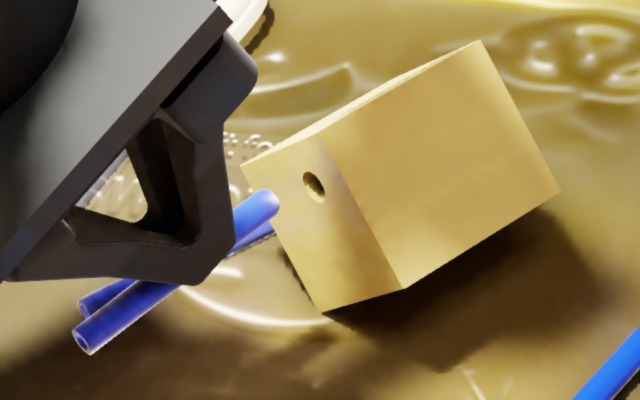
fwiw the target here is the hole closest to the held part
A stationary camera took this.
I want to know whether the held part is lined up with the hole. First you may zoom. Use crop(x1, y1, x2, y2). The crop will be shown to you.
crop(220, 130, 350, 260)
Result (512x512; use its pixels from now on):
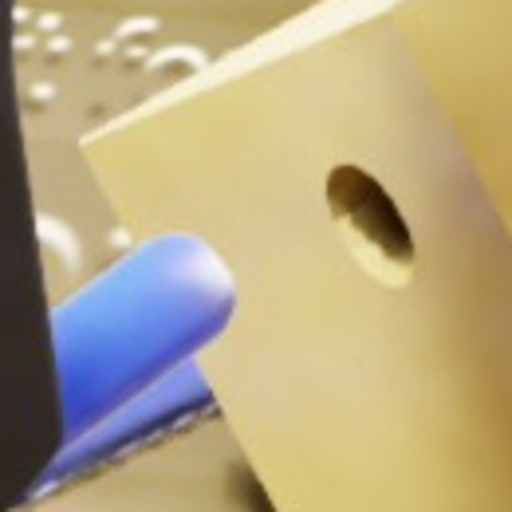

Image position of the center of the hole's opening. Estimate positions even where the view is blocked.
(370, 225)

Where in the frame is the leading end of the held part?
(212, 266)

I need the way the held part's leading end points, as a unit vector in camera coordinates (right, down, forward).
[0.74, -0.57, 0.36]

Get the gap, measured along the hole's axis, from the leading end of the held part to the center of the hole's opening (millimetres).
11.1 mm

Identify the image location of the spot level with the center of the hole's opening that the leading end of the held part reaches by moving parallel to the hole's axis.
(357, 182)

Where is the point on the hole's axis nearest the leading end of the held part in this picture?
(225, 309)

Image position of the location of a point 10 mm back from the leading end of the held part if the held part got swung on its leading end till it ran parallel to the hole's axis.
(78, 344)

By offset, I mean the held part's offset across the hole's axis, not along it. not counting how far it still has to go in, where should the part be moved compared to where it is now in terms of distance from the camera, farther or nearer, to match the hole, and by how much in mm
farther, 1.3 mm

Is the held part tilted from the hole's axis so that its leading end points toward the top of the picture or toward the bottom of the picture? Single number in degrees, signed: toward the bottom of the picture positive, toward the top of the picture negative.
-6

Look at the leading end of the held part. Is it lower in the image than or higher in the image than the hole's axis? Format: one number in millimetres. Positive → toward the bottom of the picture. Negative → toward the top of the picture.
-2.6

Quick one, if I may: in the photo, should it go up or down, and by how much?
Down, 2.6 mm

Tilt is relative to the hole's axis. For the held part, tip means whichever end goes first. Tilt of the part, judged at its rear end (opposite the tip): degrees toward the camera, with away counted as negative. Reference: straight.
-7°

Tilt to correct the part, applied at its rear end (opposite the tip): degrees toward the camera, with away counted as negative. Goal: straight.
7°
